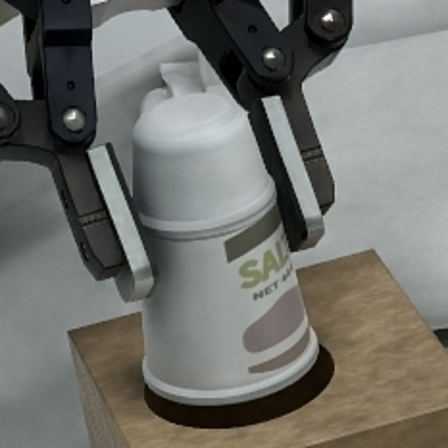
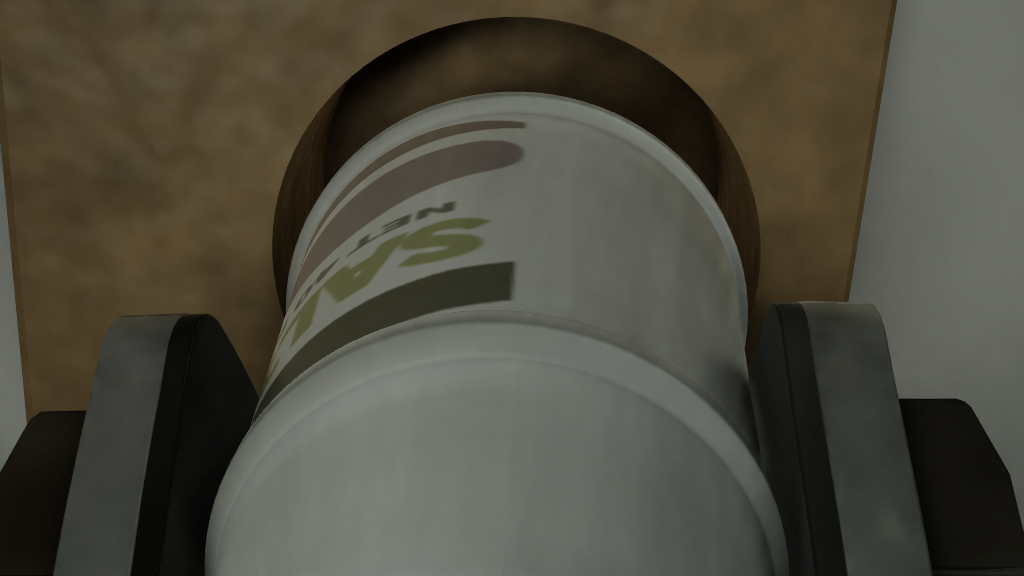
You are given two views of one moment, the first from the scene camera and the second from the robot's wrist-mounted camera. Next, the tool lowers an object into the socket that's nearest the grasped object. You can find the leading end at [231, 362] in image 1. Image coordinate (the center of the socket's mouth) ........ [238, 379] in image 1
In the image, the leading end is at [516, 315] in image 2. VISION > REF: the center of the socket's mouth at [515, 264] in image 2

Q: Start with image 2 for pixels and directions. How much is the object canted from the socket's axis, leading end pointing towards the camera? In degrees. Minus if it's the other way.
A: 0.2
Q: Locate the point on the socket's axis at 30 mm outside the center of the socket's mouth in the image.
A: [506, 388]
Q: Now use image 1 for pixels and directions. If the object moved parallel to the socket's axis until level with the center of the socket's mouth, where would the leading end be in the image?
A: [233, 372]
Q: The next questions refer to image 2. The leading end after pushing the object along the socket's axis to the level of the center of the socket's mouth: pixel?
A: [516, 304]
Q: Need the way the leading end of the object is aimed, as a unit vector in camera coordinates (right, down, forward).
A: [0.03, -0.35, 0.94]
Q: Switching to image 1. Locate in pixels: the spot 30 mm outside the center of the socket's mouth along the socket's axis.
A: [220, 277]
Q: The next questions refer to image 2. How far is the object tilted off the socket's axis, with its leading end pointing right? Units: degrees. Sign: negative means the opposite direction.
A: 0.4
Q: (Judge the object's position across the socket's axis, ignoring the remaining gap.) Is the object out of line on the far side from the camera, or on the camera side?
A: On the far side from the camera, 4.4 mm.
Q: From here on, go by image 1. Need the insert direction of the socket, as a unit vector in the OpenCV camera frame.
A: [0.16, 0.85, 0.49]
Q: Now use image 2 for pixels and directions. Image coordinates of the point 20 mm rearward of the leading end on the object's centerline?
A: [509, 401]
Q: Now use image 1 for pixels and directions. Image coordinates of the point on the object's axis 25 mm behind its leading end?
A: [216, 276]
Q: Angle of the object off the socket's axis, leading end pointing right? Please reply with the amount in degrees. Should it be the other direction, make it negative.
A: -0.3
